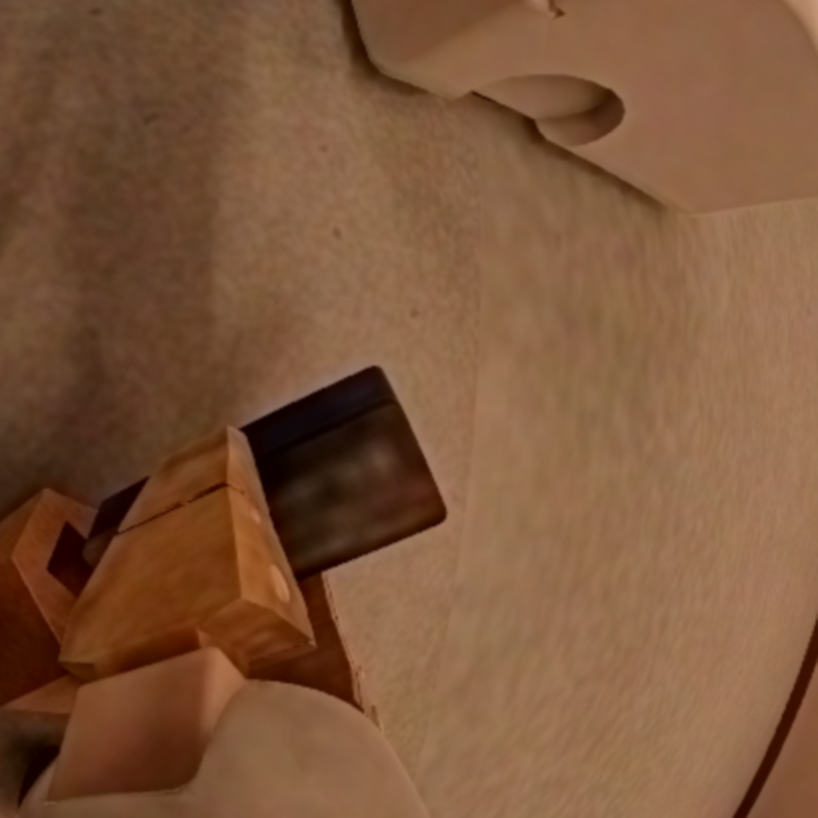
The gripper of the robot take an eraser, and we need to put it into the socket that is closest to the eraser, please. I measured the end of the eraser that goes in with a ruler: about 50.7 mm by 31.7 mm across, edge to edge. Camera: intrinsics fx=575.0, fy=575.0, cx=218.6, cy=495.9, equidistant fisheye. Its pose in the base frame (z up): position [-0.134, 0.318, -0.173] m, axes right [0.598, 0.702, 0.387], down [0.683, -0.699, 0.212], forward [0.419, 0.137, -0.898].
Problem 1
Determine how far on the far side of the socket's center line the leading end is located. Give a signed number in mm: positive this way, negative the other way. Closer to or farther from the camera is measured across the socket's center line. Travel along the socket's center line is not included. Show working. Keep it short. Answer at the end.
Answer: Leading end at (125, 570), socket at (100, 584)
Gap along the axis ≈ 16.6 mm
Pushed straight in, it lands at (96, 587)
Its miss has a component of 4.9 px toward the camera
Scale that way ≈ 1.36 px/mm
Offset = 4.9 / 1.36 = 3.6 mm
Final answer: -3.6
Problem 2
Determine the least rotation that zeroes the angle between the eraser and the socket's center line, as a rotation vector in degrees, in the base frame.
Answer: [-3, -3, 5]
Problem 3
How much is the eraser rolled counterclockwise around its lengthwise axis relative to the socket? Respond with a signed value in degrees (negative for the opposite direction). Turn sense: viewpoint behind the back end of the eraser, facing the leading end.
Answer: 1
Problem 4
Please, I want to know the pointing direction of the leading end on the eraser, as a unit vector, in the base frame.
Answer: [-0.10, -0.83, -0.55]
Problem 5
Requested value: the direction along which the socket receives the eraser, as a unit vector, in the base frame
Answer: [0.00, -0.86, -0.51]
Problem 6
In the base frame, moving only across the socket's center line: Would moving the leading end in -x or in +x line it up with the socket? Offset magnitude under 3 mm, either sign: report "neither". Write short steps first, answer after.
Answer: Move down in the image ≈ -0.6 mm, along [0.88, -0.24, 0.40]
Move away from the camera ≈ 3.6 mm, along [0.47, 0.45, -0.76]
x: -0.6 × 0.88 + 3.6 × 0.47 = 1.2 mm
Final answer: neither
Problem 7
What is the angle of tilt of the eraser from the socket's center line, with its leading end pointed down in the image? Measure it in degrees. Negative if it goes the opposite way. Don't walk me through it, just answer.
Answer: -6
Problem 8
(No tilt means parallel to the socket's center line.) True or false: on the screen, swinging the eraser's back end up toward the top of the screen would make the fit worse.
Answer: False
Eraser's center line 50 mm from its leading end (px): (233, 523)
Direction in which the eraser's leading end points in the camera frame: [-0.85, 0.40, 0.34]
